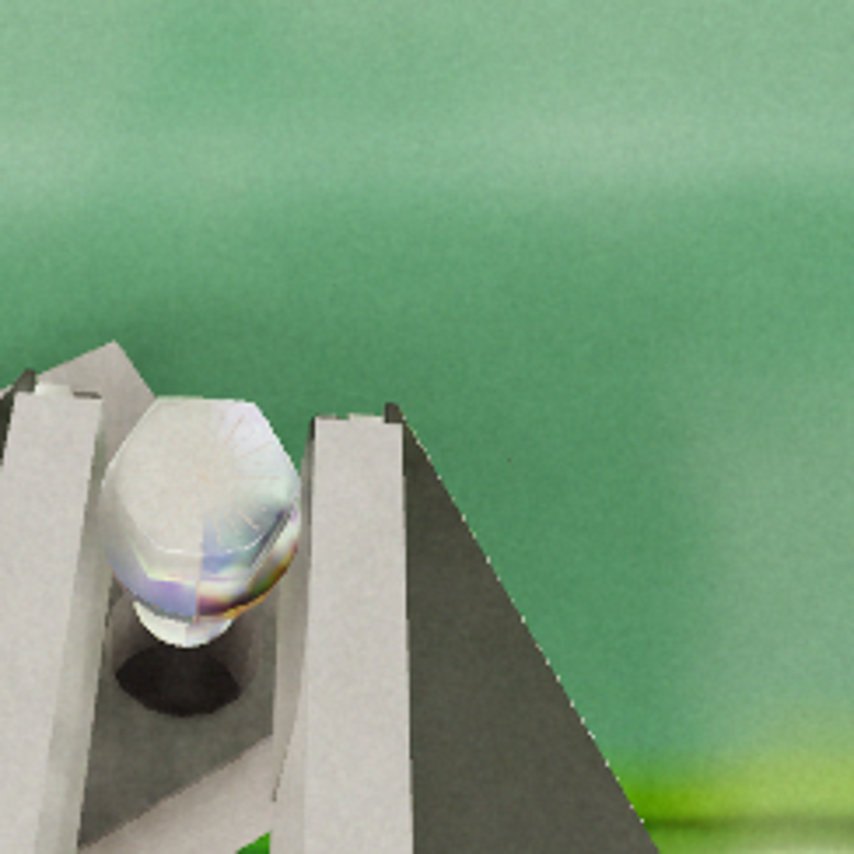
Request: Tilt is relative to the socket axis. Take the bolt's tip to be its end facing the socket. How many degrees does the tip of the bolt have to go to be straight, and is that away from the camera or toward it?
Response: 10°, toward the camera
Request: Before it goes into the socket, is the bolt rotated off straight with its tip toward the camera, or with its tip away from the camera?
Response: It's rotated with its tip away from the camera.
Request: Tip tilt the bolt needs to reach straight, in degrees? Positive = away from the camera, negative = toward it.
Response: -10°
